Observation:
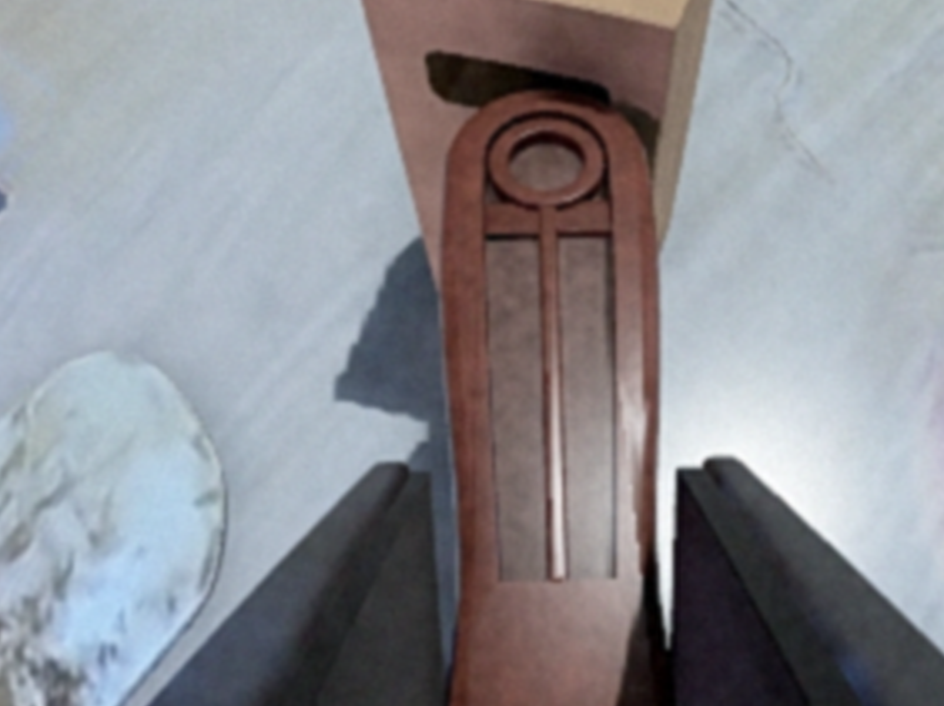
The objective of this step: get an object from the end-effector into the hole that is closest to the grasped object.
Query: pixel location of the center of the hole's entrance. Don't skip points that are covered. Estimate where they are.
x=516, y=91
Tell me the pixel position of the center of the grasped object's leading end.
x=544, y=106
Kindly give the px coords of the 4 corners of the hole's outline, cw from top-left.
x=422, y=48, x=611, y=86, x=608, y=138, x=432, y=99
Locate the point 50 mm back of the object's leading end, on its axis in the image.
x=552, y=411
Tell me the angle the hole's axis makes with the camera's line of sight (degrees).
50°
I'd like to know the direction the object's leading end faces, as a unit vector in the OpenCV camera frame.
[-0.02, -0.97, 0.23]
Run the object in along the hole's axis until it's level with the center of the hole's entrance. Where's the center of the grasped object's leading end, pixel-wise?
x=547, y=99
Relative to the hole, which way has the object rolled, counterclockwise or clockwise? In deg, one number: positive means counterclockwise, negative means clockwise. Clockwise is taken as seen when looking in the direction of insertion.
-1
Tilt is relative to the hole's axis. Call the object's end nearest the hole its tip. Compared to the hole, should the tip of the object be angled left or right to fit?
Right.
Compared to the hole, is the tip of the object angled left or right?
Left.
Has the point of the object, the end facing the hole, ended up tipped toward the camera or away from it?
Away from it
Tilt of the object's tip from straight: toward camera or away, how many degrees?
Away, 7°
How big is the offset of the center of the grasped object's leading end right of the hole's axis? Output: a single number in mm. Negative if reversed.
+5
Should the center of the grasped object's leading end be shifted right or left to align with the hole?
Left
